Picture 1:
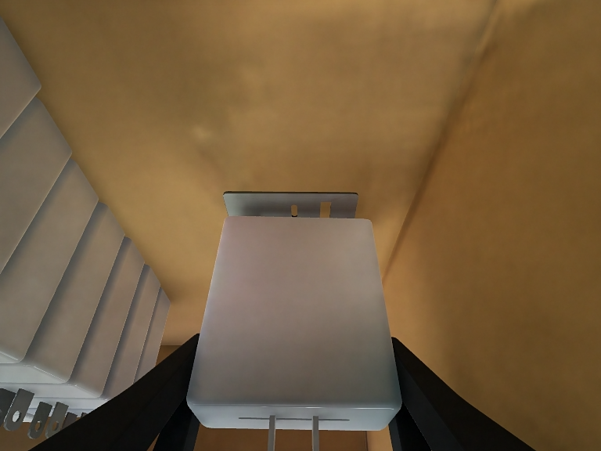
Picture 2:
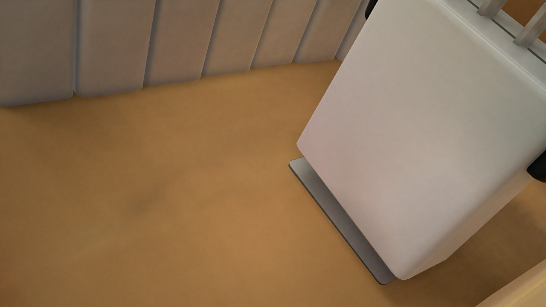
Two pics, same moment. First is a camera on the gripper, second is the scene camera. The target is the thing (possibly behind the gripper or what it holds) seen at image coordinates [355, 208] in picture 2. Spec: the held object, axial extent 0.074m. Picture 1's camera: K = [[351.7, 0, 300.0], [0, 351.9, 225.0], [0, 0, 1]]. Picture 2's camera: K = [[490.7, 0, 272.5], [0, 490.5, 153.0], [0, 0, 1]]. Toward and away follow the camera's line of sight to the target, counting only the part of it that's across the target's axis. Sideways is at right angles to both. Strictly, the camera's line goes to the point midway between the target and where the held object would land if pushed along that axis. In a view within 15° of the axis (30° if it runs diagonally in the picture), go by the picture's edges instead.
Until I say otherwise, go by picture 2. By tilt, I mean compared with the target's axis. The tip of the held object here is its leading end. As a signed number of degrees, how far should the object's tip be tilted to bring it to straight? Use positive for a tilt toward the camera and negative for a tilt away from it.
-4.7°

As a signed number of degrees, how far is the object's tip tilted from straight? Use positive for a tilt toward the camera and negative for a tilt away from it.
+4.7°

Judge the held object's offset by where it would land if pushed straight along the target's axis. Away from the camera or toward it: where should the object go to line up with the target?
Away from it

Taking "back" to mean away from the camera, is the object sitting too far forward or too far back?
too far forward

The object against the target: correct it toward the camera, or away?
away

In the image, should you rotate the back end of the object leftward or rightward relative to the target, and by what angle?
Leftward, 2.0°
